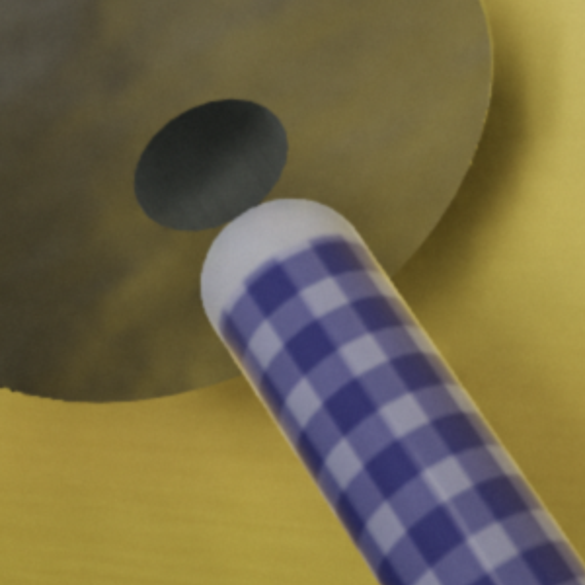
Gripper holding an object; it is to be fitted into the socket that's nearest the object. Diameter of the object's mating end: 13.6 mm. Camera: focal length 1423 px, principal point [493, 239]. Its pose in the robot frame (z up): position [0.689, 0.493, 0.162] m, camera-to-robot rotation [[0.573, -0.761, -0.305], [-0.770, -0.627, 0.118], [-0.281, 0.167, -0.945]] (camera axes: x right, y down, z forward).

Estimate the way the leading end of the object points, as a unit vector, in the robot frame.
[0.08, 0.90, -0.42]

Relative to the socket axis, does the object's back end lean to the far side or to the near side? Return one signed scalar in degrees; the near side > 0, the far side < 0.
-9.0

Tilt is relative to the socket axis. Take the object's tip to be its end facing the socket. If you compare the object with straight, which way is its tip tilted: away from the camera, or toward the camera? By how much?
Toward the camera, 9.0 degrees

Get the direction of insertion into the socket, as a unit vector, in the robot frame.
[0.00, 0.84, -0.54]

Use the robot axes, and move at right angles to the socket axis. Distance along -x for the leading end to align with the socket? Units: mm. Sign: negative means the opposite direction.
+2.0

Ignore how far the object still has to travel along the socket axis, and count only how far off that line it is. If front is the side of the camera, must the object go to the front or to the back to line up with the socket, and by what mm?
To the back, 3.6 mm.

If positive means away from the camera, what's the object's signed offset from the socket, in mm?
-3.6 mm
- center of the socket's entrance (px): [212, 167]
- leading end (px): [252, 226]
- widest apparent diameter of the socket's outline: 165 px
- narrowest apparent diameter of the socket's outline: 118 px
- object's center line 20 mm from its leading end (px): [371, 411]
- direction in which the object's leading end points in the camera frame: [-0.53, -0.70, 0.48]
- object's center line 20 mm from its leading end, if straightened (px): [359, 393]
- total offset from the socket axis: 3.7 mm
